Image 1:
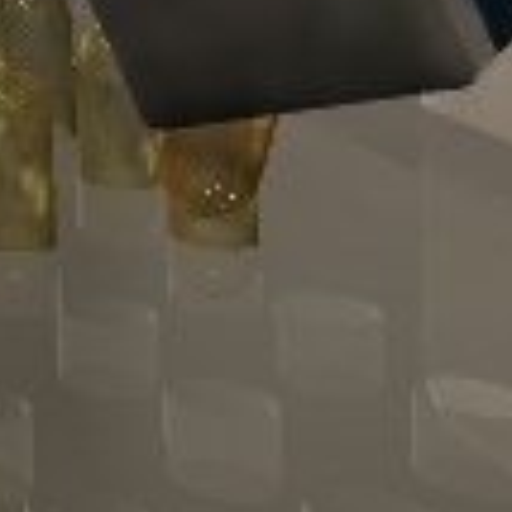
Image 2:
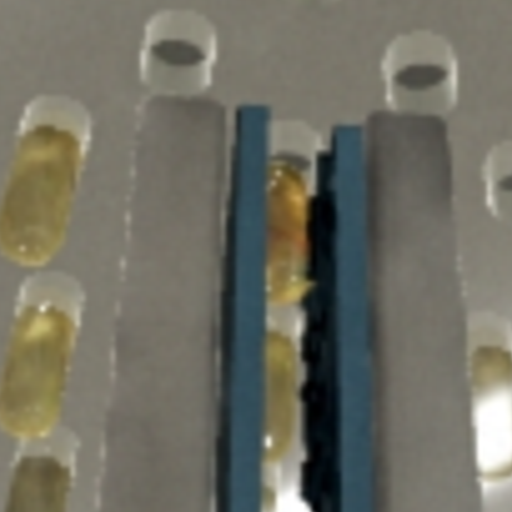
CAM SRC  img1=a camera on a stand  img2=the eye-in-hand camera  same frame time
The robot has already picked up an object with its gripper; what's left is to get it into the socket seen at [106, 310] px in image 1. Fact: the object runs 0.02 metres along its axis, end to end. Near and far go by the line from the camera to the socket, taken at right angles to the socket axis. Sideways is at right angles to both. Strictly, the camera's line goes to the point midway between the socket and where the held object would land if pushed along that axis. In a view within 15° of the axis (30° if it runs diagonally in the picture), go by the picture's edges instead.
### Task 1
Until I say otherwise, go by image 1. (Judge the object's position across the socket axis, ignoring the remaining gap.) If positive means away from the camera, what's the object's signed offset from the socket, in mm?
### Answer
-1 mm

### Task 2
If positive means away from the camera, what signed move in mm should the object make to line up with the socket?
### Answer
+1 mm

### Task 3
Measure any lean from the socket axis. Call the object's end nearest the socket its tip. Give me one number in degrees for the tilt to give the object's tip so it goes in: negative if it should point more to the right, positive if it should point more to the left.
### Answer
-13°

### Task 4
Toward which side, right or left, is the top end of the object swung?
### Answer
right

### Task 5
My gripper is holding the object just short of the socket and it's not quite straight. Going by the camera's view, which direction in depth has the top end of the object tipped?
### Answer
Toward the camera

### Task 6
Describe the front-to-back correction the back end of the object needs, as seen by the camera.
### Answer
Leaning away from the camera

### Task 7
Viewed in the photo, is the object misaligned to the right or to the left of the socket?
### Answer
Right
